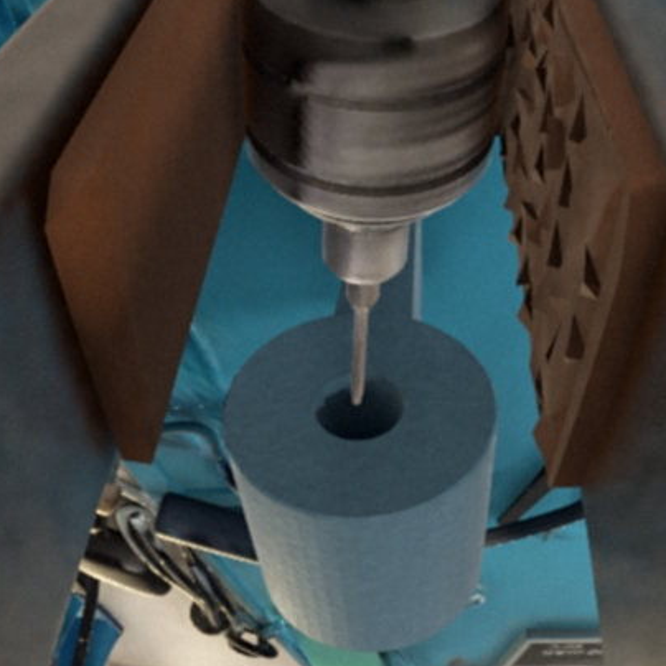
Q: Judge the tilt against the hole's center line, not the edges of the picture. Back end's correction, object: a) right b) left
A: b

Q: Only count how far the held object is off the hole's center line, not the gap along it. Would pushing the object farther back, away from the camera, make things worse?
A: No

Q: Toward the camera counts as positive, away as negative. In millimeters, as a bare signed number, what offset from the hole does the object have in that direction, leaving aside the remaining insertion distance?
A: 3
